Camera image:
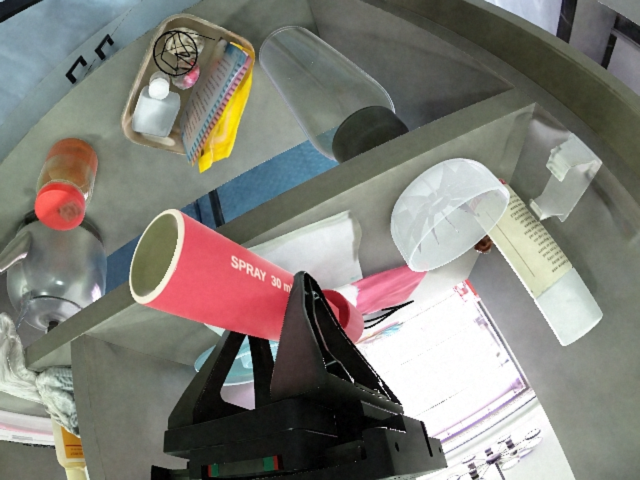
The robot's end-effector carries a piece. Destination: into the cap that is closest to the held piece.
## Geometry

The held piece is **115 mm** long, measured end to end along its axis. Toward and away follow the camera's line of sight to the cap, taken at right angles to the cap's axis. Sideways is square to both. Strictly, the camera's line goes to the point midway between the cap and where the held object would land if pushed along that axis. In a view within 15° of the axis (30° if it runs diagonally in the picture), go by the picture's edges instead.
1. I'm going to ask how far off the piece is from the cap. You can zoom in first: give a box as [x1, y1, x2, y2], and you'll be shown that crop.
[220, 210, 410, 400]
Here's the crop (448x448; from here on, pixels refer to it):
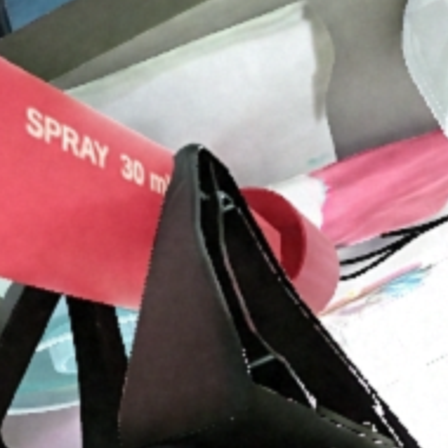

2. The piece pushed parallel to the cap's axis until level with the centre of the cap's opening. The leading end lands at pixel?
(239, 263)

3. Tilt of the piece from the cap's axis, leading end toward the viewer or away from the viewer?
toward

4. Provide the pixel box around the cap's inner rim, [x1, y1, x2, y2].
[190, 190, 302, 306]

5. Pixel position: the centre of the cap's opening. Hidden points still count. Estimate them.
(245, 247)

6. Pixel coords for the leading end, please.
(235, 261)

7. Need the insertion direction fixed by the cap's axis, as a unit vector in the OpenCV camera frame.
[0.38, 0.43, 0.82]

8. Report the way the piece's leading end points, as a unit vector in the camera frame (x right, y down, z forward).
[0.50, 0.39, 0.77]

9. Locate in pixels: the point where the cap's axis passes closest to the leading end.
(240, 245)

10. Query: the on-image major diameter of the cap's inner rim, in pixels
120

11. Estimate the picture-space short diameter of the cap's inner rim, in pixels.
108

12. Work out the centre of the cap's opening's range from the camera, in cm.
19.5 cm
